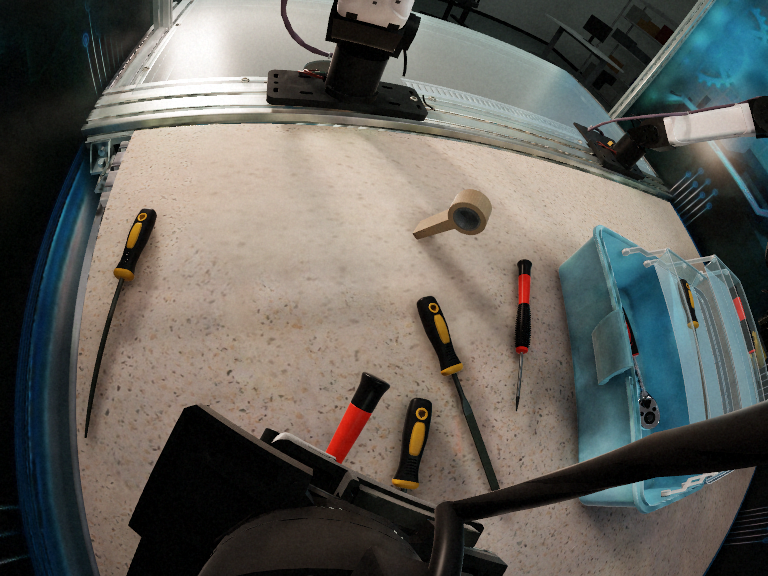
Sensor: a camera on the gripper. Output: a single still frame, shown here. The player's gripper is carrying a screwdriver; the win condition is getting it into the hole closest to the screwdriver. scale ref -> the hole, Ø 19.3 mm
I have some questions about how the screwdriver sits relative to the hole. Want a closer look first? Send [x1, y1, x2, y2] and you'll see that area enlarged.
[210, 70, 640, 500]
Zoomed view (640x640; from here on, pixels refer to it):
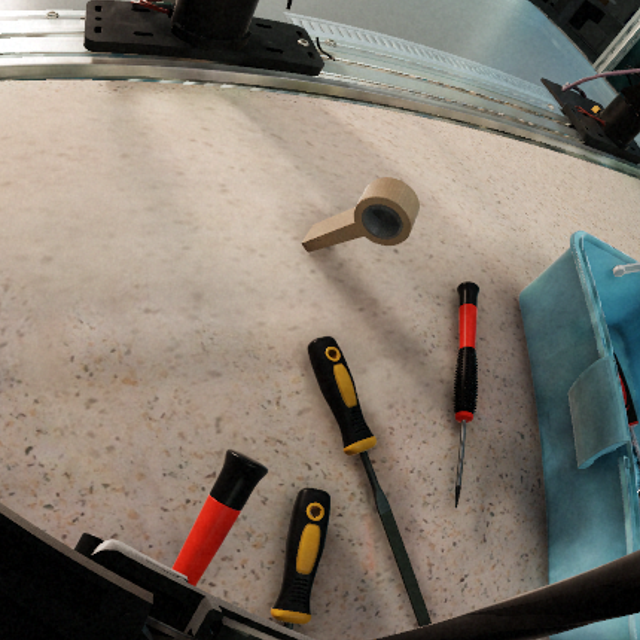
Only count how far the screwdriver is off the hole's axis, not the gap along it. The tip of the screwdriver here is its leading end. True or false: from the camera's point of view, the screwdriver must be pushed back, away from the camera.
True
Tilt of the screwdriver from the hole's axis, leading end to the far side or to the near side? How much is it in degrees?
23° to the near side
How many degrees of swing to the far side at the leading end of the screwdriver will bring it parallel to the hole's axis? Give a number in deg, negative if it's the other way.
23
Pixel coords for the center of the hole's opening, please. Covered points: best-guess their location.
x=381, y=222
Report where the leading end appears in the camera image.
x=249, y=457
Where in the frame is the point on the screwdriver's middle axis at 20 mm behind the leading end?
x=221, y=509
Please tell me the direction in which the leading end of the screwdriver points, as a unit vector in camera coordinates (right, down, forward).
[0.46, -0.87, 0.19]
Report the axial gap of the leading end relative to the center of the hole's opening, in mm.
146.9
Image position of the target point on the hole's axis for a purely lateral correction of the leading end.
x=253, y=471
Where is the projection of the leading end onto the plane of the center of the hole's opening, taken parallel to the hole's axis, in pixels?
x=383, y=203
